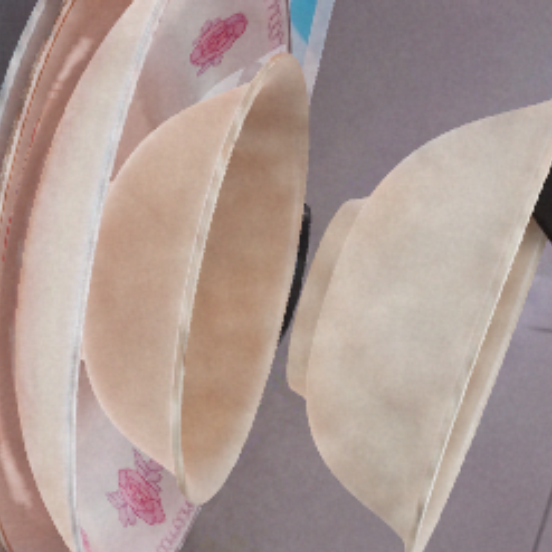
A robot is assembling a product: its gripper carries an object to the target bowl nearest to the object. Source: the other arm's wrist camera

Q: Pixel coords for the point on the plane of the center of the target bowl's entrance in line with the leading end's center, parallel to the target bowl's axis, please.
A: [248, 286]
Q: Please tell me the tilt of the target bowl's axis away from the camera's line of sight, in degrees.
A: 78 degrees
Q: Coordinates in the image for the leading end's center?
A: [322, 297]
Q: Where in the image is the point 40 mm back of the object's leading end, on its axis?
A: [485, 334]
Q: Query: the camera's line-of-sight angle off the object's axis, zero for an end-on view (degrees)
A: 78 degrees
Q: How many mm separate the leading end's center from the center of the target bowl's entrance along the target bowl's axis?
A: 19.2 mm
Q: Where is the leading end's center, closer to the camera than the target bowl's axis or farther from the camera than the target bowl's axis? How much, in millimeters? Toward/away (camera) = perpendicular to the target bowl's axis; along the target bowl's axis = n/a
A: Unclear from this view: somewhere between 8.0 mm closer and 4.0 mm farther. I'd look again from closer, or from another side.
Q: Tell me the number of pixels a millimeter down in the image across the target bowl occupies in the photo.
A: 3.9
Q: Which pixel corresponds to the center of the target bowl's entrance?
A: [248, 291]
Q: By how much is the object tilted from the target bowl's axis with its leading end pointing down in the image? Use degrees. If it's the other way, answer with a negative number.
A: -4
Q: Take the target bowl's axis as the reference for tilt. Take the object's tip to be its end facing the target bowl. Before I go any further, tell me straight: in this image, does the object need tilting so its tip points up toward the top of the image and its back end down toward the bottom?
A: No
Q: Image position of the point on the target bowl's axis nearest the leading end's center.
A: [321, 302]
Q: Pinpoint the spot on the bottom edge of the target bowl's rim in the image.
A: [207, 486]
